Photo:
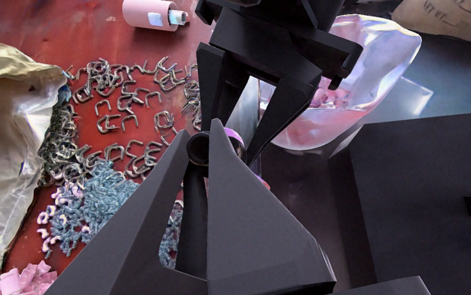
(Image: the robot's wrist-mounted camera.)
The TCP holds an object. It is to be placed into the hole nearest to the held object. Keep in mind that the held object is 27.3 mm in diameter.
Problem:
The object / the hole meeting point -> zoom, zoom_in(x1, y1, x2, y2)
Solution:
zoom_in(180, 110, 290, 220)
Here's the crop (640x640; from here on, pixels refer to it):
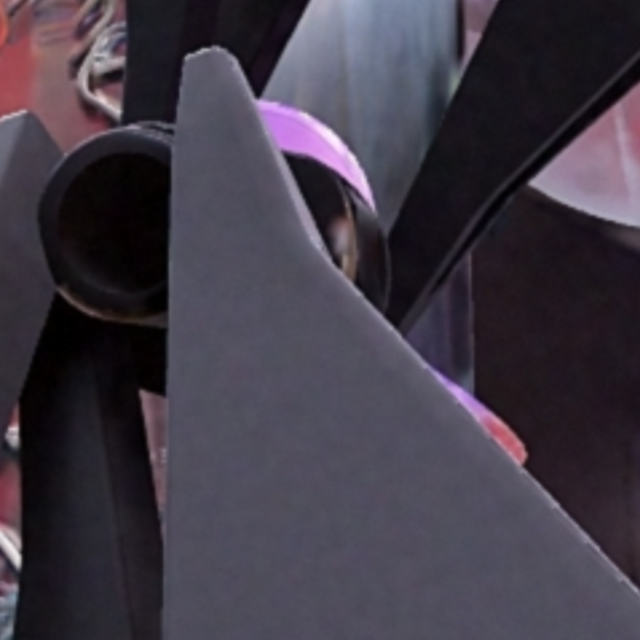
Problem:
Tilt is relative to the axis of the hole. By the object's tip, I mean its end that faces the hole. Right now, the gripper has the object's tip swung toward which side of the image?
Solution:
Right
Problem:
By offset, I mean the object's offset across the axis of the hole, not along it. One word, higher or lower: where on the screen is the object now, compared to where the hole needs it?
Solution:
lower
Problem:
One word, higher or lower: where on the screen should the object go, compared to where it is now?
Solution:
higher
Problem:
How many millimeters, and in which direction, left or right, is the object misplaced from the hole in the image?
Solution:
4.1 mm, right
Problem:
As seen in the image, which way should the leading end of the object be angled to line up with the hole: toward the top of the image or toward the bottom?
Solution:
bottom
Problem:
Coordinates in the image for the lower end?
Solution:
(272,275)
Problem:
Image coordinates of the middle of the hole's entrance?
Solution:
(243,224)
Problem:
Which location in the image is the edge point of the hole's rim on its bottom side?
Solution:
(241,342)
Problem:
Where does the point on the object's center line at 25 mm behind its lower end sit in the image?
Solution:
(218,255)
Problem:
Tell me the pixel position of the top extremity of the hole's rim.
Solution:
(245,112)
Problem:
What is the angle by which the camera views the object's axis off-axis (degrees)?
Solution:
13
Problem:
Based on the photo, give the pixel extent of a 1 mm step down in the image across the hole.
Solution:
8.2
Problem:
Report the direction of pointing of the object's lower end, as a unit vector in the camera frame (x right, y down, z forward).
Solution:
[0.17, 0.12, 0.98]
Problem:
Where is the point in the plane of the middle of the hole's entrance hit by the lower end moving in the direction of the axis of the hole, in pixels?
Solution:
(277,282)
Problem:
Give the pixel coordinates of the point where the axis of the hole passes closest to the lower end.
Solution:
(237,215)
